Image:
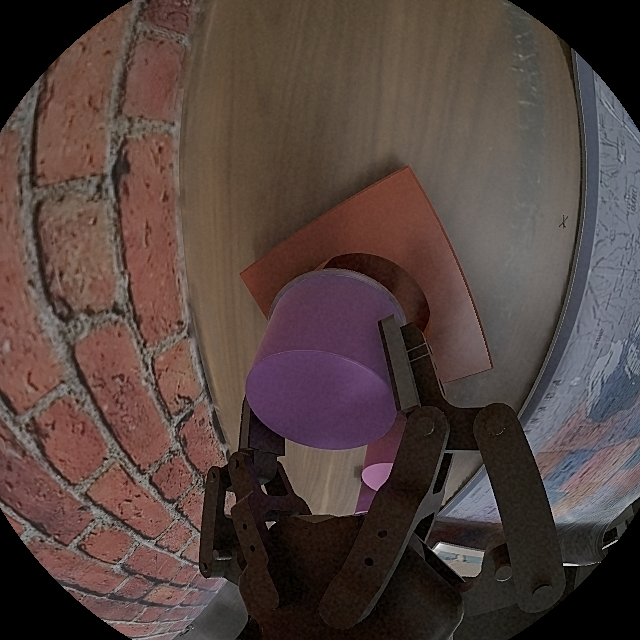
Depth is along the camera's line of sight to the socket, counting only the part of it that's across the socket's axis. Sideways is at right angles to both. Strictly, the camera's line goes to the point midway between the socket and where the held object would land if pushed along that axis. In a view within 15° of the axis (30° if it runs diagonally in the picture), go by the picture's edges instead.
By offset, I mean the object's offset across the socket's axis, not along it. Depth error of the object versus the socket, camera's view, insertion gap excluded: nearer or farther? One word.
farther

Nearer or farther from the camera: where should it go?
nearer

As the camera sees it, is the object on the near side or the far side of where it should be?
the far side

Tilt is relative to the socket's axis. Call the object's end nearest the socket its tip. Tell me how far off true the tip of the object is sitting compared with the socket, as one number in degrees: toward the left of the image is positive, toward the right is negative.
12.5°

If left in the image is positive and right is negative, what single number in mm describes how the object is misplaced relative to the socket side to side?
+8 mm
